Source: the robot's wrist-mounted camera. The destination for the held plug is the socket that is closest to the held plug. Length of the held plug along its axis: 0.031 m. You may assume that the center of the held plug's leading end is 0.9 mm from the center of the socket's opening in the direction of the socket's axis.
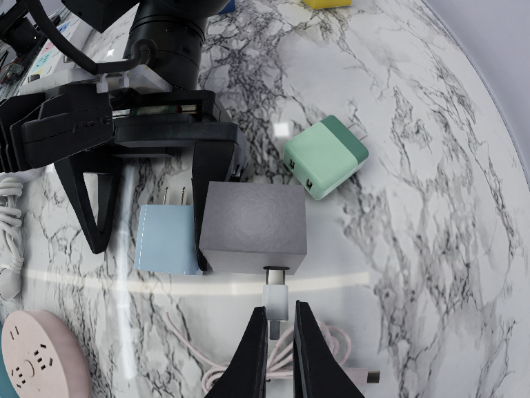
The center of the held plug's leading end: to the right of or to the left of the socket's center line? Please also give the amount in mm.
0.2 mm left
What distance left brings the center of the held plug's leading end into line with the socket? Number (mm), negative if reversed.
-0.2
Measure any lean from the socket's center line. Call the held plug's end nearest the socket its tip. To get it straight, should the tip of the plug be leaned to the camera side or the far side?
Lean it 5.8° to the camera side.
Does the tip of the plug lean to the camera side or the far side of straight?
It leans to the far side, by 5.8°.
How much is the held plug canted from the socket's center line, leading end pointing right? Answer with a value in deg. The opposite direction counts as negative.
-0.5
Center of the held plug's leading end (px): [275, 270]
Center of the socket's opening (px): [276, 268]
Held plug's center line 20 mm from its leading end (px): [275, 315]
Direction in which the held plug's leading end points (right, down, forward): [0.03, -0.81, 0.59]
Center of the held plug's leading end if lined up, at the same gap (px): [276, 270]
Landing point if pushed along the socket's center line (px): [275, 268]
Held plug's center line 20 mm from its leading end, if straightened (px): [274, 315]
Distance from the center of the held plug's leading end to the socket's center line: 0.8 mm
